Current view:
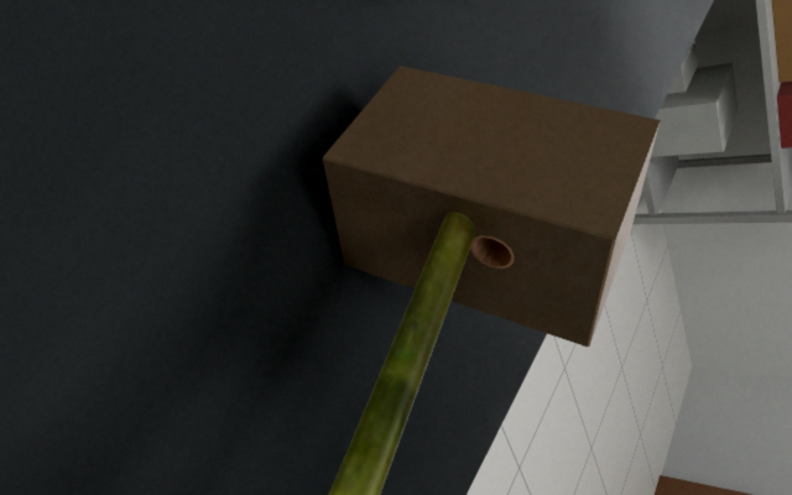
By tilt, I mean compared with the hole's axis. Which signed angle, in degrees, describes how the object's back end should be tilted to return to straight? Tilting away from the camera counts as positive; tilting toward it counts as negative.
+3°

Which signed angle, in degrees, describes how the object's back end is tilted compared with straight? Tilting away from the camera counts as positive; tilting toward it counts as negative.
-3°

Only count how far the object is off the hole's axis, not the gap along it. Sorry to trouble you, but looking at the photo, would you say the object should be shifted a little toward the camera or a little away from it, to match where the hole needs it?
away

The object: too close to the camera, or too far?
Too close

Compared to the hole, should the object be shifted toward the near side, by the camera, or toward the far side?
Toward the far side, 4.1 mm.

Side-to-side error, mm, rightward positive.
-8.7 mm

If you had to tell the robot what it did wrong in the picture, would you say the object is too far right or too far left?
I'd say it's too far left.

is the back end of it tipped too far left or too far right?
right

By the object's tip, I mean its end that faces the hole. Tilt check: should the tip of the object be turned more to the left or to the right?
right
